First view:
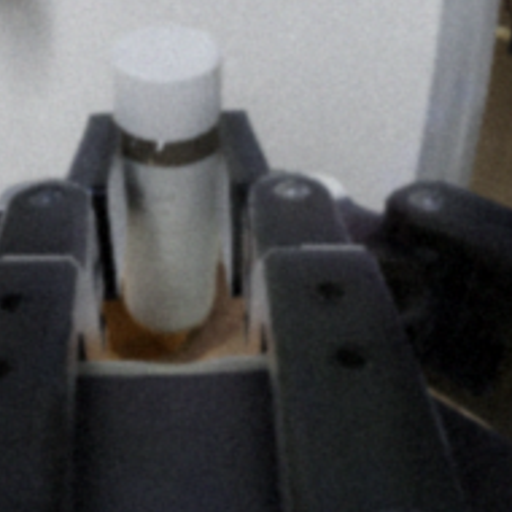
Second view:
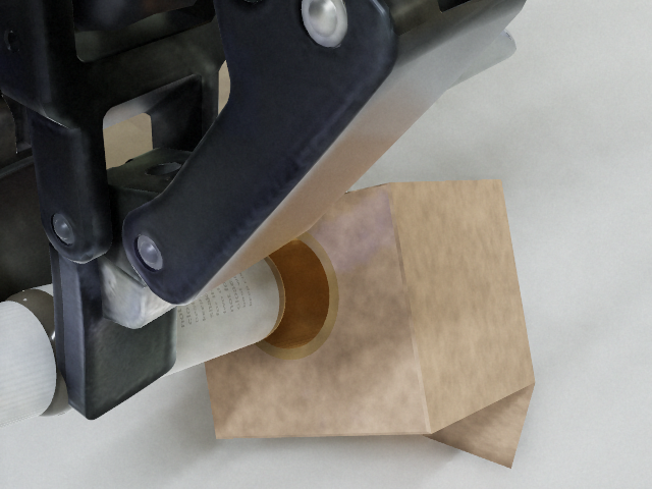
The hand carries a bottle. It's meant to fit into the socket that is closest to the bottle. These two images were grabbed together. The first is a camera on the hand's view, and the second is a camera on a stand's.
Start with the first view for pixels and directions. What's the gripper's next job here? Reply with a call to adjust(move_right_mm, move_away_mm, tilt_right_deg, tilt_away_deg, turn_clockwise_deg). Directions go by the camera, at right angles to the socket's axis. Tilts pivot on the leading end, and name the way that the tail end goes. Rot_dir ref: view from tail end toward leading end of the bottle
adjust(-7.4, -3.9, 2, -4, 0)
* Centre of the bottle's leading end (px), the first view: [169, 301]
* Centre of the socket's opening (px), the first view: [141, 316]
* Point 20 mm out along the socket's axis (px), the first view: [141, 275]
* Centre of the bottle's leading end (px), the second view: [249, 290]
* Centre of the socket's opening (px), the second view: [282, 292]
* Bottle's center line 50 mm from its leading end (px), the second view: [81, 340]
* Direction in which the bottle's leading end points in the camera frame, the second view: [0.58, -0.15, 0.80]
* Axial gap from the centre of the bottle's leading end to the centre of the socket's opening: 2.0 mm
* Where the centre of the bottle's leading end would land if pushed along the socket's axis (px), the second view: [255, 290]
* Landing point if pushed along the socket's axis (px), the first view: [169, 305]
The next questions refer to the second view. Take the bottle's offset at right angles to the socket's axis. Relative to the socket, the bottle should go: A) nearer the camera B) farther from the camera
A
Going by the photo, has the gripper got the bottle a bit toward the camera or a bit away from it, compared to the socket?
A bit away from the camera, 8.3 mm.
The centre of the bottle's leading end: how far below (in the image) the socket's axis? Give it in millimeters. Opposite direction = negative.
-1.6
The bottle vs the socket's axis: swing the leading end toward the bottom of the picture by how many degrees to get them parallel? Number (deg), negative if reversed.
4
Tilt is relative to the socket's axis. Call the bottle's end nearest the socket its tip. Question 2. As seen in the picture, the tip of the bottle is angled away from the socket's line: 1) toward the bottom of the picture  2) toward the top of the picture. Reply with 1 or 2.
2
